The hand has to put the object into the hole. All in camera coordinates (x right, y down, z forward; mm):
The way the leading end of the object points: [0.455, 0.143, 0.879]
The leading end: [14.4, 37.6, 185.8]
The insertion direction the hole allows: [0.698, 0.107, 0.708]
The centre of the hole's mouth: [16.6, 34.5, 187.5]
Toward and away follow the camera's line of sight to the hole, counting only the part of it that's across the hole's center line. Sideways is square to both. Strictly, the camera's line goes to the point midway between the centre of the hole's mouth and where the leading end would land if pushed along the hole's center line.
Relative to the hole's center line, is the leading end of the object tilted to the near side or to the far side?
Far side
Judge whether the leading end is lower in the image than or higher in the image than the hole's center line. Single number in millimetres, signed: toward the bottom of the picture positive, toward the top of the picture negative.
3.2
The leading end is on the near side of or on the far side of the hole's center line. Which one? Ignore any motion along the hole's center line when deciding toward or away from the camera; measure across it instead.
Far side
